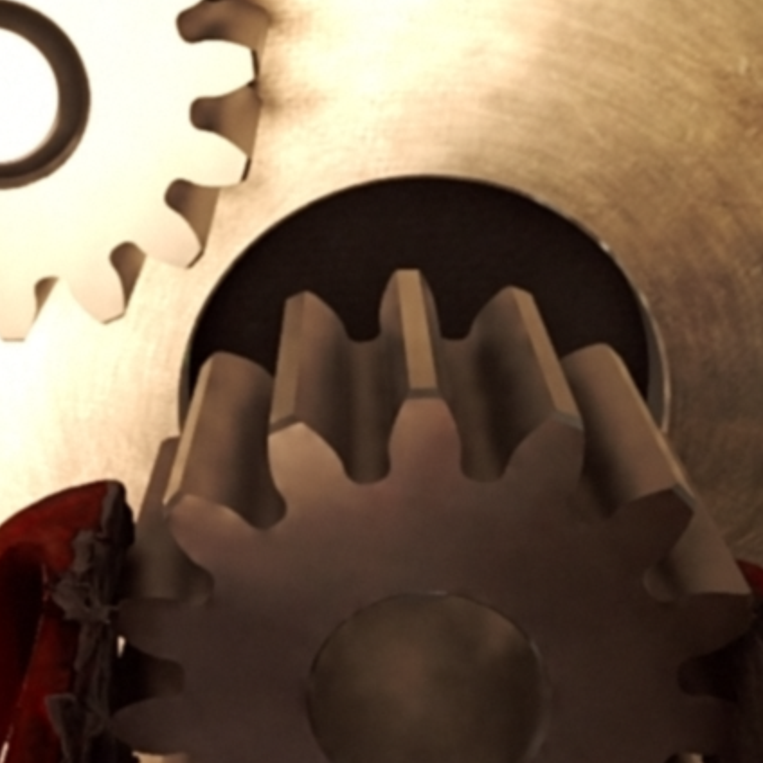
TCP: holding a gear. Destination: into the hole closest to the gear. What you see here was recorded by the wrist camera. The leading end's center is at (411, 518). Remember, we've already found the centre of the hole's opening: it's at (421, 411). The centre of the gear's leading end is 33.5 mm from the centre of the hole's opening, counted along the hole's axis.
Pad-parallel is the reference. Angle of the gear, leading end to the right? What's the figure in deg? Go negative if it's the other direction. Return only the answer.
0
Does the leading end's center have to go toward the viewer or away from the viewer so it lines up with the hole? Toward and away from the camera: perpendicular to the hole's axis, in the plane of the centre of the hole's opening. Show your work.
Leading end at (411, 518), hole at (421, 411)
Gap along the axis ≈ 33.5 mm
Pushed straight in, it lands at (390, 363)
Its miss has a component of 52.0 px toward the viewer
Scale that way ≈ 8.86 px/mm
Offset = 52.0 / 8.86 = 5.9 mm
Answer: away
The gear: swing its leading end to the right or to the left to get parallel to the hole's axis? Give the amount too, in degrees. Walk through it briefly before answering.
Leading end at (411, 518)
20 mm back along its center line: (424, 655)
If it were straight, that would be at (430, 661)
The difference has a component of 5.2 px to the left
At about 14.86 px/mm, that's 5.2 / 14.86 = 0.3 mm
Its tail end leans asin(0.3 / 20) = 1° that way, so its leading end points to the right
Answer: 1 degree left
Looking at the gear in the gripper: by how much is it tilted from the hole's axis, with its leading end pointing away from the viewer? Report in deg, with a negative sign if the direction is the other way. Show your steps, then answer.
Leading end at (411, 518)
20 mm back along its center line: (424, 655)
If it were straight, that would be at (430, 661)
The difference has a component of 6.7 px toward the viewer
At about 12.88 px/mm, that's 6.7 / 12.88 = 0.5 mm
Its tail end leans asin(0.5 / 20) = 1° that way, so its leading end points away from the viewer
Answer: +1
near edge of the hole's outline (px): (386, 179)
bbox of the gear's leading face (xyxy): [153, 268, 675, 741]
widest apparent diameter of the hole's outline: 482 px
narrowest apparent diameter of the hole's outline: 437 px
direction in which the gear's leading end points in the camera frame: [0.06, -0.28, 0.96]
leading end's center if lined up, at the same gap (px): (450, 577)
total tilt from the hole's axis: 2 degrees
